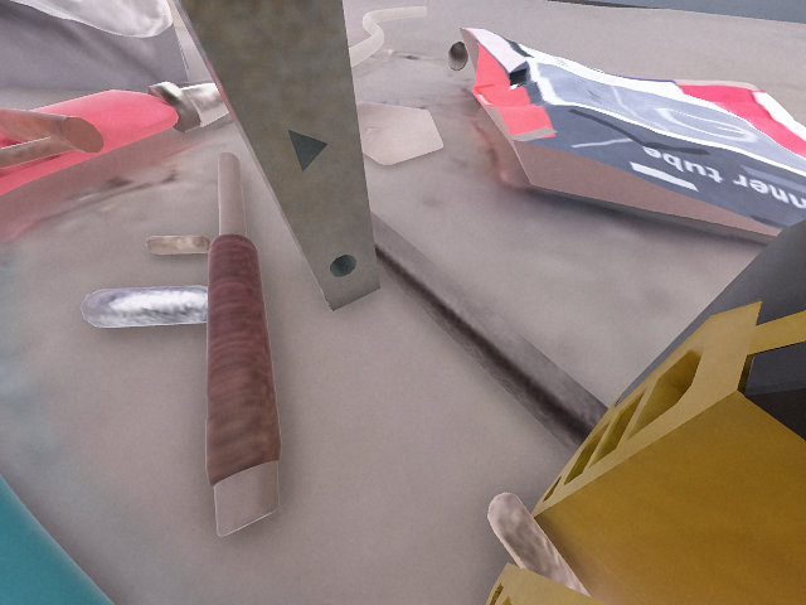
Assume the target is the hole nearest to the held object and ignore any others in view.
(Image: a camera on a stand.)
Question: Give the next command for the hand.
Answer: Tilt the held object's tail end 3° to the left and 23° toward the viewer, pivoting on its leading end. Shift the held object 2.6 mm toward the viewer. Then push it straight in.
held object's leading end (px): (501, 507)
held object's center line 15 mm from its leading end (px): (548, 571)
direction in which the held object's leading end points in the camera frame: [-0.60, -0.80, 0.06]
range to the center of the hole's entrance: 8.2 cm
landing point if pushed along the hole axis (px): (346, 270)
